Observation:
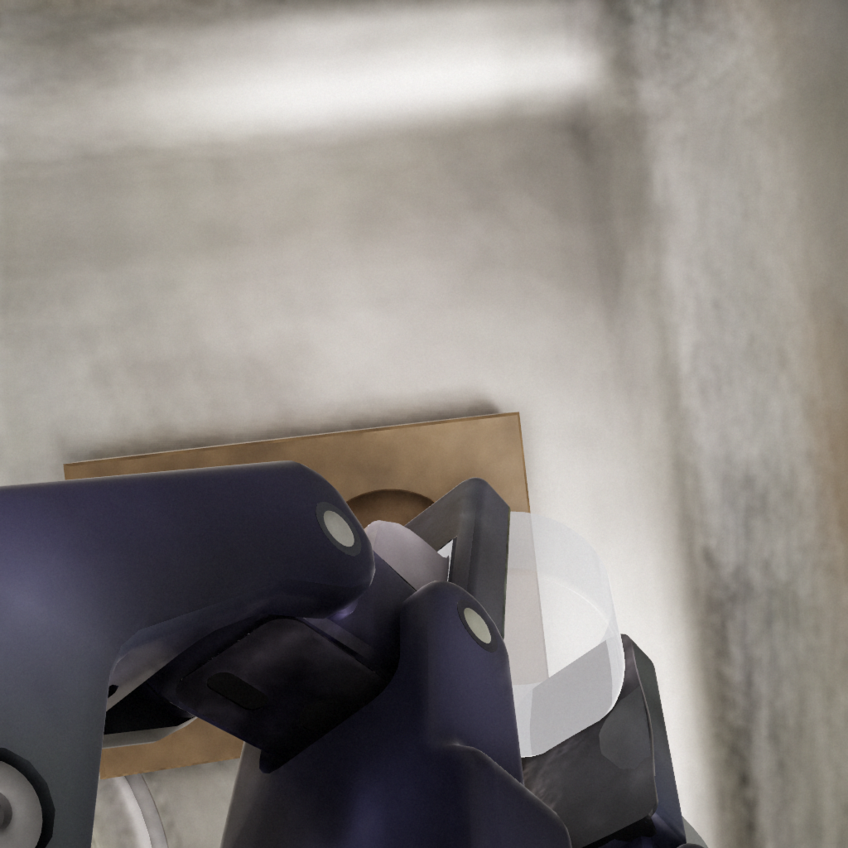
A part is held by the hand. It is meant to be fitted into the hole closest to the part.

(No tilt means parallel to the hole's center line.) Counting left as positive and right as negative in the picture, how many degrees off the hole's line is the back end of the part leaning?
12°

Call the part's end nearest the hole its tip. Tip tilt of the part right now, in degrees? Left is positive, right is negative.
-12°

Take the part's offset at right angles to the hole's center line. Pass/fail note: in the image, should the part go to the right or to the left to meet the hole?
To the left

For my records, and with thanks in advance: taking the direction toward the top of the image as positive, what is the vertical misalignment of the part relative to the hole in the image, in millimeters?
+1 mm

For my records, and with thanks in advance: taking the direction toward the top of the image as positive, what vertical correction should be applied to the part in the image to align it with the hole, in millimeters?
-1 mm

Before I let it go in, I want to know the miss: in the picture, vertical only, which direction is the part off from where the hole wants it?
Up

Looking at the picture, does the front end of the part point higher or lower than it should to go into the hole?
higher

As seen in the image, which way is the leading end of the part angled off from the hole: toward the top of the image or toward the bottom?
top
